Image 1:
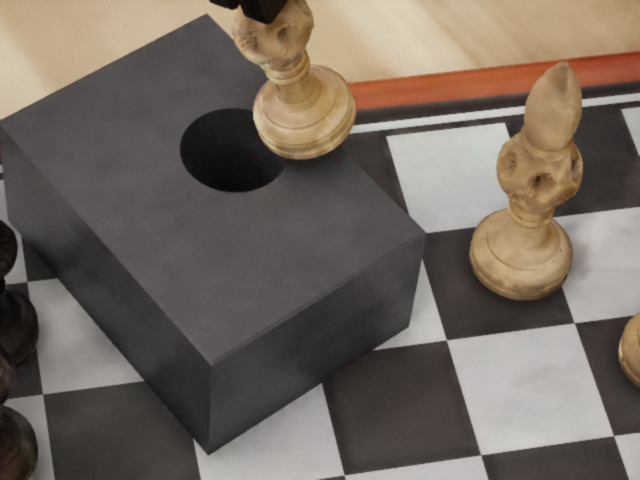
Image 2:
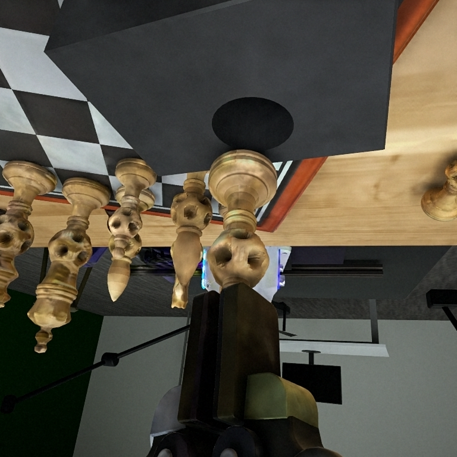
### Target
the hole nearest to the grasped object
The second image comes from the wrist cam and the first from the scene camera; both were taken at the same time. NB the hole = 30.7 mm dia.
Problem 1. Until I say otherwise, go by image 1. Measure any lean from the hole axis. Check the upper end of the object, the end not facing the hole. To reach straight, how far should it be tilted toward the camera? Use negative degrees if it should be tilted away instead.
-6.7°

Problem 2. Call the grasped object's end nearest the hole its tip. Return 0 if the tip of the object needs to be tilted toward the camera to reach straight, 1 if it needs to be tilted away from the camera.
0

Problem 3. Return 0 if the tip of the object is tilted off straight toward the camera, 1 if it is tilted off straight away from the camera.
1

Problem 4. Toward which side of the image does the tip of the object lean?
Right

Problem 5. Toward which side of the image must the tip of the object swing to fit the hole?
Left

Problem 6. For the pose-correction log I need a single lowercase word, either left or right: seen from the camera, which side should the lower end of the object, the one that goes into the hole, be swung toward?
left

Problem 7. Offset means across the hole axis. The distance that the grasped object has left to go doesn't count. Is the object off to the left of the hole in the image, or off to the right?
It's off to the right.

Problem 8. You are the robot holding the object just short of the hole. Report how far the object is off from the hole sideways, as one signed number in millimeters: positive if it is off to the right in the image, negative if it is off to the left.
+20 mm

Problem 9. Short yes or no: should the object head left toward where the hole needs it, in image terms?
Yes

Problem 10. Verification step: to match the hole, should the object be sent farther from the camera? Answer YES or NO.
NO
